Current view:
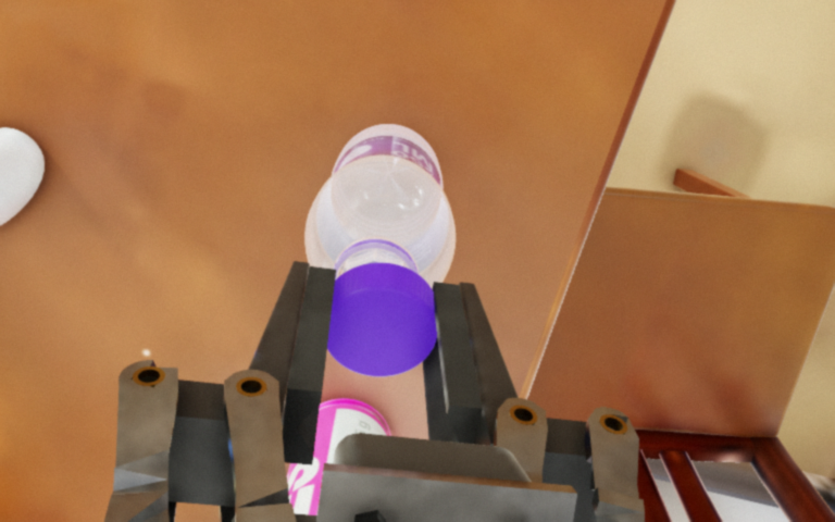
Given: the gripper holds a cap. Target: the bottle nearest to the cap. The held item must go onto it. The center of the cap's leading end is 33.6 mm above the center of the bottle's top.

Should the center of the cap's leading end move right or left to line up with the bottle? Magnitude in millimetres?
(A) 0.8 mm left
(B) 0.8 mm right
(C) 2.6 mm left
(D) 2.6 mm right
C

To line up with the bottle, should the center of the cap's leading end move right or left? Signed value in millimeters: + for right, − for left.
-2.6

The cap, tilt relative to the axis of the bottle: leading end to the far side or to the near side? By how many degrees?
near side, 15 deg

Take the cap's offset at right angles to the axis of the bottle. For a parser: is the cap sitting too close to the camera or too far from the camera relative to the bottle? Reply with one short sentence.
It is too close to the camera.

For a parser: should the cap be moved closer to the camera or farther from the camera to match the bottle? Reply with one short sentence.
It should be moved farther from the camera.

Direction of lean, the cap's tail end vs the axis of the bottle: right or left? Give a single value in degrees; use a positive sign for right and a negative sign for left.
3

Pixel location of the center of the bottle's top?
(373, 295)

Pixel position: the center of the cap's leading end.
(380, 309)

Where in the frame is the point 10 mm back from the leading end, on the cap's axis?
(380, 331)

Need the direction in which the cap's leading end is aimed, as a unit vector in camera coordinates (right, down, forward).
[-0.03, -0.54, 0.84]

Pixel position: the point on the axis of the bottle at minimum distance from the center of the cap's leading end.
(368, 335)

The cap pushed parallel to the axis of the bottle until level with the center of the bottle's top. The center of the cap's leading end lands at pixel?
(383, 272)
